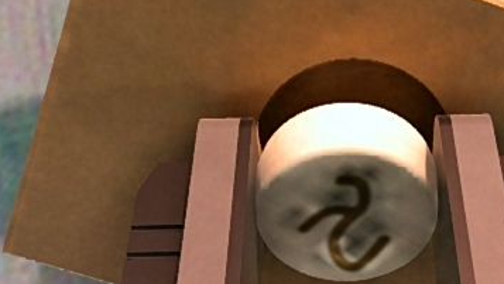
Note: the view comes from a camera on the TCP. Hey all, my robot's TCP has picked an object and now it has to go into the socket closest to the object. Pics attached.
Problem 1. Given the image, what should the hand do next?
Tilt the object's rear end 10° towards the camera, pivoting on its leading end. Move the object 0.9 mm right and 1.5 mm towards the camera. Then push it straight in.
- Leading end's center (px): (346, 169)
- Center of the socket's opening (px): (353, 149)
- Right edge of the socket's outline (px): (452, 151)
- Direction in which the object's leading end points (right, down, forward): [-0.05, -0.61, 0.79]
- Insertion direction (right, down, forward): [-0.03, -0.46, 0.89]
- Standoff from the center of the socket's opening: 2.8 mm
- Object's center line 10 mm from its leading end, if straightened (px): (345, 208)
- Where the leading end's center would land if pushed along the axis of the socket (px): (346, 159)
